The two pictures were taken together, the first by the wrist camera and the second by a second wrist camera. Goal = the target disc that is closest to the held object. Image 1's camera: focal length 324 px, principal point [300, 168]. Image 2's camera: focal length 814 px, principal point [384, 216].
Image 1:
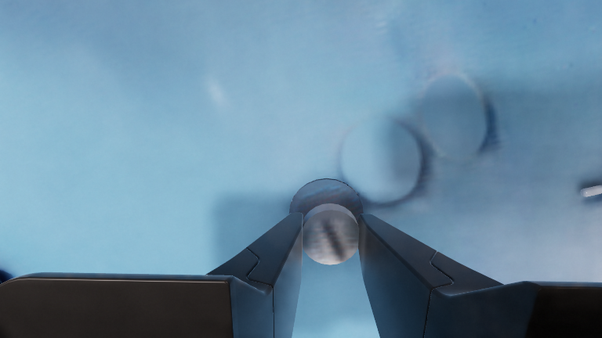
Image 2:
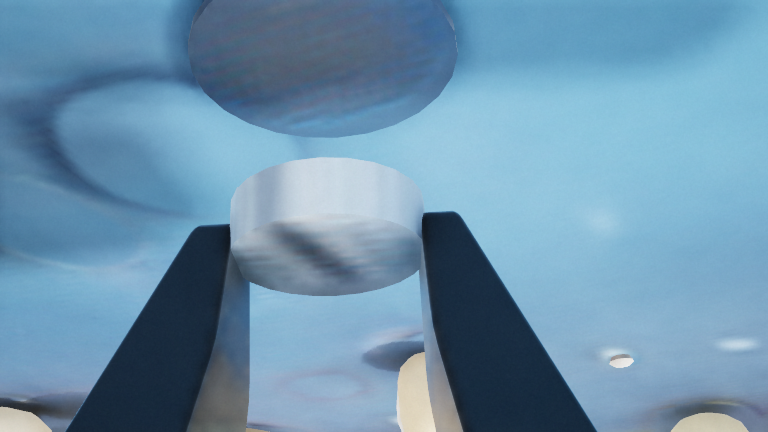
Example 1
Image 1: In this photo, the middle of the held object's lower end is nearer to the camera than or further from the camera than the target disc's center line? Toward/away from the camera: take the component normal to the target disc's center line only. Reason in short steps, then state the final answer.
Image 1: leading end at [329, 230], target disc at [326, 214]
Image 2: leading end at [328, 207], target disc at [324, 63]
Let g be the gap along the axis, d the offset away from image 1's camera, and s the offset to the right in image 1
s ≈ 0.3 mm
In image 1 it looks 5.5 mm out along the axis: 0.41 g + 0.91 d = 5.5
In image 2 it looks 14.7 mm out along the axis: 0.78 g - 0.61 d + 0.15 s = 14.7
Solving: g = 17.4 mm, d = -1.8 mm
=> Nearer
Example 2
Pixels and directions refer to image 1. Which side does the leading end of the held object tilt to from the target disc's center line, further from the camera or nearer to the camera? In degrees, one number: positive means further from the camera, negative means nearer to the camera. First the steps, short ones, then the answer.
Leading end at [329, 230]
10 mm back along its center line: [331, 243]
If it were straight, that would be at [331, 244]
The difference has a component of 0.4 px nearer to the camera
At about 2.81 px/mm, that's 0.4 / 2.81 = 0.1 mm
Its tail end leans asin(0.1 / 10) = 1° that way, so its leading end points further from the camera
=> 1
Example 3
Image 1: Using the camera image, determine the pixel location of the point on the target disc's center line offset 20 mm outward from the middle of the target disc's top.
[329, 238]
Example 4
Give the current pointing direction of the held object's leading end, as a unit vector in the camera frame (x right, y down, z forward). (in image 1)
[0.01, -0.26, 0.97]
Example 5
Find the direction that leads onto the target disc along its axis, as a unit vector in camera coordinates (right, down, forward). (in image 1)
[0.02, -0.27, 0.96]
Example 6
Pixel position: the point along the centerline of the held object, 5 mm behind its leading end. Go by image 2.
[329, 251]
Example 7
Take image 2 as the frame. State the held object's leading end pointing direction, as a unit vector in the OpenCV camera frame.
[-0.05, -0.89, 0.46]
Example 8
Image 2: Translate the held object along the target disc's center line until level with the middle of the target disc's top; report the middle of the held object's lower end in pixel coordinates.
[325, 74]
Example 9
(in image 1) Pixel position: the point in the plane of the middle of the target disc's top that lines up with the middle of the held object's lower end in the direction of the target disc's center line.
[326, 210]
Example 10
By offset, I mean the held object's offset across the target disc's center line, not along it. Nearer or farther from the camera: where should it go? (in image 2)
nearer
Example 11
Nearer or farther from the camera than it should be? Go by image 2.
farther
